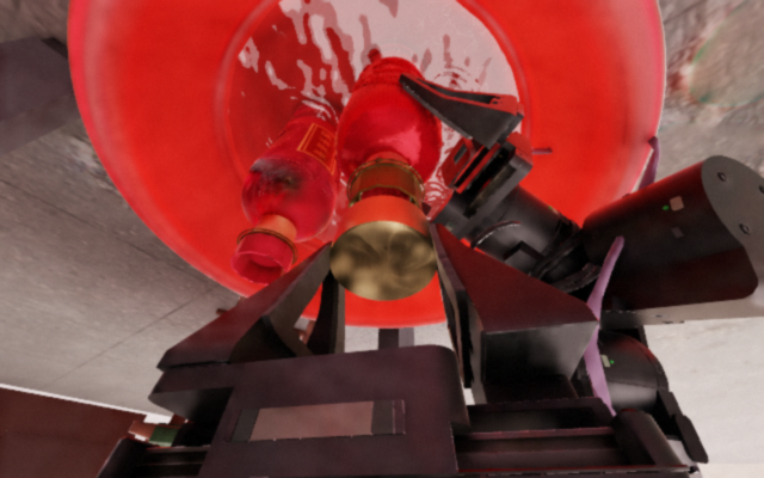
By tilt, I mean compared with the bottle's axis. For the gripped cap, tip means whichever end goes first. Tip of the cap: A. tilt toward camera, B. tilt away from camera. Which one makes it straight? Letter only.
A
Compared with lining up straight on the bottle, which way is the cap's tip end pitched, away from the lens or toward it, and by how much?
Away from the lens, 9°
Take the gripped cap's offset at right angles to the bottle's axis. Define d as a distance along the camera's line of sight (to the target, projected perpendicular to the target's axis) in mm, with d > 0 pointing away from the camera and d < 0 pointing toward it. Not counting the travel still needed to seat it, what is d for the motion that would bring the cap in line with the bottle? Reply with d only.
2.0
